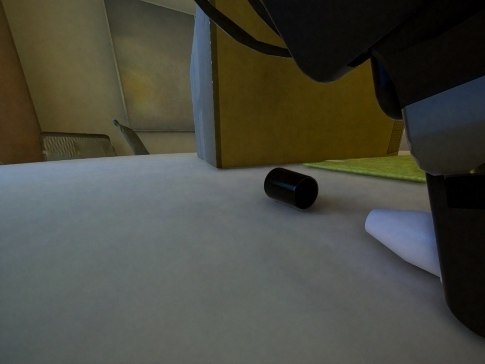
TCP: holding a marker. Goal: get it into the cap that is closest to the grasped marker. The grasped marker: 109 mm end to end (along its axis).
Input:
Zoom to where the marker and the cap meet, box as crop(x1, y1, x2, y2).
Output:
crop(250, 100, 450, 300)
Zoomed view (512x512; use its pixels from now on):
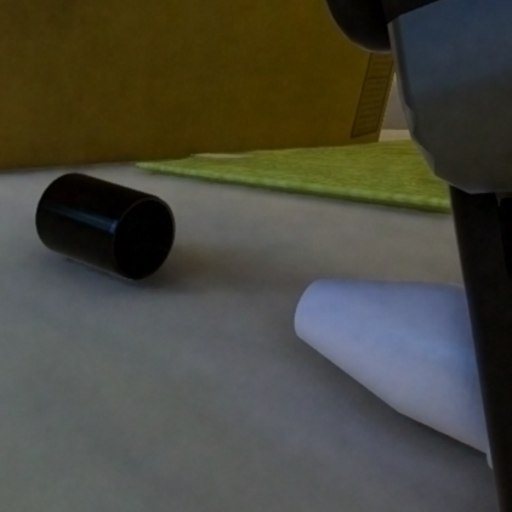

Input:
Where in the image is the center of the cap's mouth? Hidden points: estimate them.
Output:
(144, 239)

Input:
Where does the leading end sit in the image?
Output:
(313, 309)

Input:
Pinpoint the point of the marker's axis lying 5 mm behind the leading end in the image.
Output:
(364, 326)

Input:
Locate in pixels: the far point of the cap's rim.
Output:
(169, 247)

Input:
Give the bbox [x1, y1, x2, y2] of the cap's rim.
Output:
[114, 200, 172, 276]

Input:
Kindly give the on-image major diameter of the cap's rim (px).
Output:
79 px

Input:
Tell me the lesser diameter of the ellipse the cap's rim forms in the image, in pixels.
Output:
55 px

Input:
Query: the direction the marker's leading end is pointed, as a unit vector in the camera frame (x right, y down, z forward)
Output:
[-0.41, -0.18, 0.89]

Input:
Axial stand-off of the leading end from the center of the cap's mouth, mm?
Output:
27 mm

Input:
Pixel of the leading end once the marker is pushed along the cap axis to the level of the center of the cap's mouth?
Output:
(146, 248)

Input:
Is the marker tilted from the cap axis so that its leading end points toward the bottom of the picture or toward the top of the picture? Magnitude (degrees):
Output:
down, 1 degree

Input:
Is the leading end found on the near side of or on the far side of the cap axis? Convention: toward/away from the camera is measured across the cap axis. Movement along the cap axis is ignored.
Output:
far side

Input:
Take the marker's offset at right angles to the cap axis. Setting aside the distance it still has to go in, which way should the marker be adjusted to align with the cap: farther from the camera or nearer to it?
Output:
Nearer

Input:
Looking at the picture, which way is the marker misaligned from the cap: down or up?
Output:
Down

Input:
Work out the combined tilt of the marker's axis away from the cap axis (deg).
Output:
1 degree

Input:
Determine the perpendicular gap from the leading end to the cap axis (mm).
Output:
2 mm
